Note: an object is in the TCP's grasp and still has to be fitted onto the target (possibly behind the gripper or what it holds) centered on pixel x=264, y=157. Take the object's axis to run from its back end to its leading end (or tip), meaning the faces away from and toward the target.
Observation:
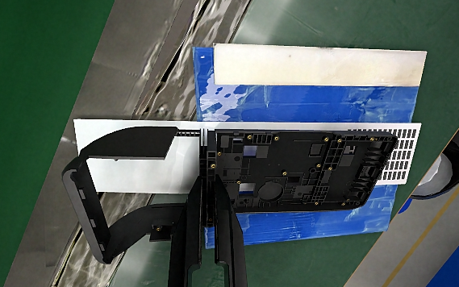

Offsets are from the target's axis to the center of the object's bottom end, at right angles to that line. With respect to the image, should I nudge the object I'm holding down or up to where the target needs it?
up
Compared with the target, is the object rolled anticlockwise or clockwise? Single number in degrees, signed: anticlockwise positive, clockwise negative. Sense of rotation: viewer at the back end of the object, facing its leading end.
0
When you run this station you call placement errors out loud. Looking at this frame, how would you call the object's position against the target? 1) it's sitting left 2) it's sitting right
1
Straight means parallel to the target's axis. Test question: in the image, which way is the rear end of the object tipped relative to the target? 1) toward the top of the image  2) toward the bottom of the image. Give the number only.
2
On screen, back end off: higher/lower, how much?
Lower, 14°
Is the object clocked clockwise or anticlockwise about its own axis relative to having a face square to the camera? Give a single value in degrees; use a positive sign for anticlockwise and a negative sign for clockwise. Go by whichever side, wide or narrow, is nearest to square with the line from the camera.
-26
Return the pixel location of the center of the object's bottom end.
(263, 169)
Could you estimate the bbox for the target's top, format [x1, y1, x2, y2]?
[71, 118, 421, 197]
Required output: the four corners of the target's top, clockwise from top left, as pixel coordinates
(71, 118), (421, 123), (405, 185), (84, 197)
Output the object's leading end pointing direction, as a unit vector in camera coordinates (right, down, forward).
[-0.11, -0.45, 0.89]
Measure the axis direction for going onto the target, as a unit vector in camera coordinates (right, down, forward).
[-0.12, -0.23, 0.97]
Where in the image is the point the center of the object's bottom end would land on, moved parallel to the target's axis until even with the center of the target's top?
(257, 160)
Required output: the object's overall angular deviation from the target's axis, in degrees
14°
